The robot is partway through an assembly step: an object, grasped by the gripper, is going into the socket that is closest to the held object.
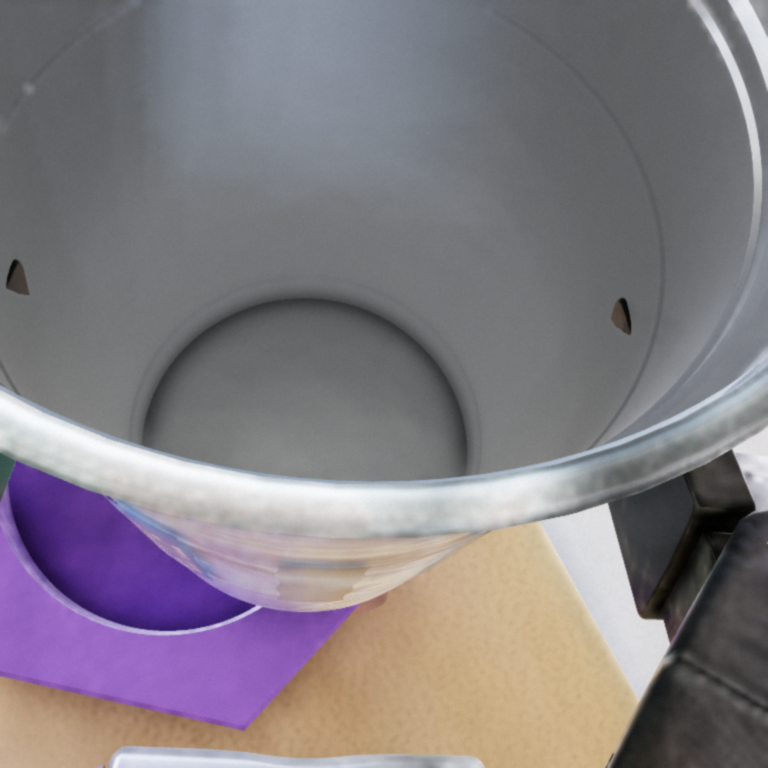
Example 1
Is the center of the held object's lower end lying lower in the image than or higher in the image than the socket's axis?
higher

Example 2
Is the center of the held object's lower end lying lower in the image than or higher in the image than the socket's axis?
higher

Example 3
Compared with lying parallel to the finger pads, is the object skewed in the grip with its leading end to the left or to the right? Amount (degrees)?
left, 1.4°

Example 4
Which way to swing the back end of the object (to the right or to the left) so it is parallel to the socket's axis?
right

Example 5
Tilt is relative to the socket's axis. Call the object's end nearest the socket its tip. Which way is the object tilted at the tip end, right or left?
Right

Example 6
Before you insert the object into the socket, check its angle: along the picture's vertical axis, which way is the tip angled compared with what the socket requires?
Down
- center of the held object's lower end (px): (307, 444)
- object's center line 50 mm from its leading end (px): (317, 335)
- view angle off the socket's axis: 8.2°
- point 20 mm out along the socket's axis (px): (171, 440)
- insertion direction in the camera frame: [-0.19, 0.22, 0.96]
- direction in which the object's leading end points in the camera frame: [-0.11, 0.39, 0.91]
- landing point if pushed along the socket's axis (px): (302, 451)
